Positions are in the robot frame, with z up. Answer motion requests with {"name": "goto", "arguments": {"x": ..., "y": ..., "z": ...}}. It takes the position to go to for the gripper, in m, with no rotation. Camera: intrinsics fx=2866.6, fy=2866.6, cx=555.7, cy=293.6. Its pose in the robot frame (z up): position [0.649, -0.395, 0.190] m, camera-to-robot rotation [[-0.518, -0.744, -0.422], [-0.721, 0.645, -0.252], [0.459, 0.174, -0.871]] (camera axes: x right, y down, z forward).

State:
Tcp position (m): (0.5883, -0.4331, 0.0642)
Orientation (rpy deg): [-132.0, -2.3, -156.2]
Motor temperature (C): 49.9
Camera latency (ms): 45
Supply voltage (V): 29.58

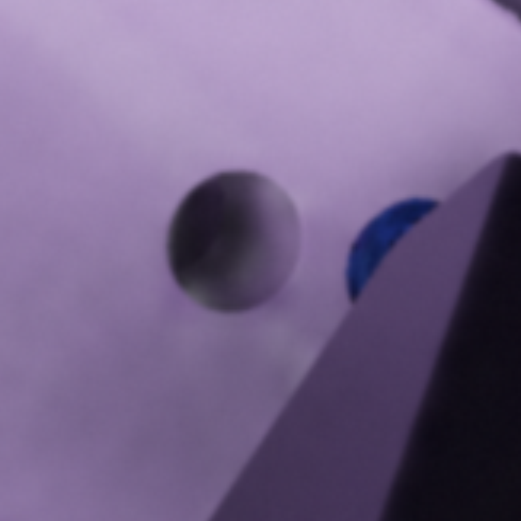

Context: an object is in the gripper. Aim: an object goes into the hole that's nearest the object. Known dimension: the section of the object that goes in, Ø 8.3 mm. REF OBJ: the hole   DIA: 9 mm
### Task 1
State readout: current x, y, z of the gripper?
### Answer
(0.5883, -0.4331, 0.0642)
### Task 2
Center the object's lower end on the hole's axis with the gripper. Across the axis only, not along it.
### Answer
{"name": "goto", "arguments": {"x": 0.5879, "y": -0.4302, "z": 0.0642}}
